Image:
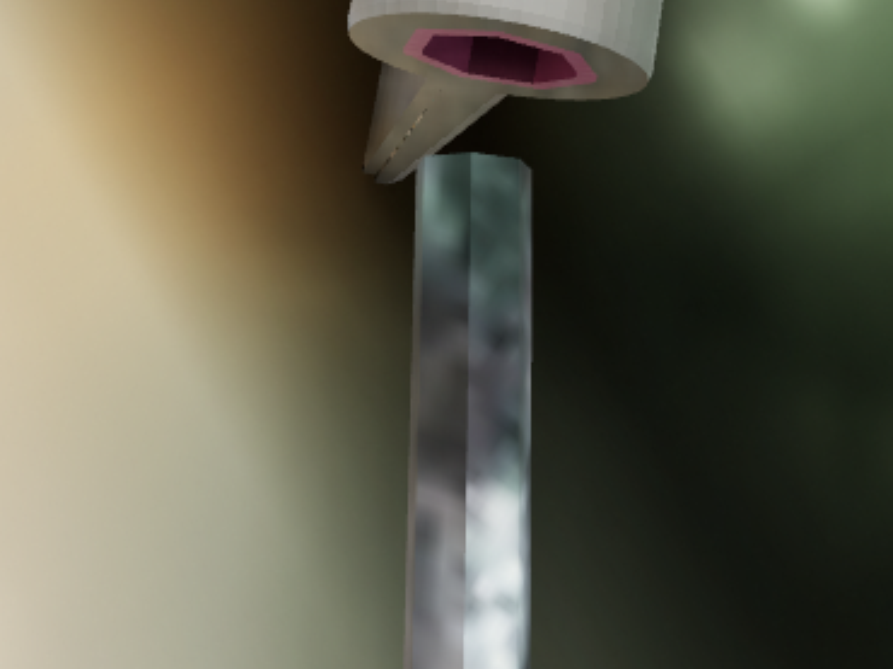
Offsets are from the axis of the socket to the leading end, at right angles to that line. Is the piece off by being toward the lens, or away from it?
Away from the lens, 4 mm.
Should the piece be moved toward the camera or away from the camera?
toward the camera
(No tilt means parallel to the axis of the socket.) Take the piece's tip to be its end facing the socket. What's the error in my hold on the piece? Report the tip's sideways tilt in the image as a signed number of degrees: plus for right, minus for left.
-8°
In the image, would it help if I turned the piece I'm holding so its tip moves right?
Yes
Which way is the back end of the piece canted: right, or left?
It's canted right.
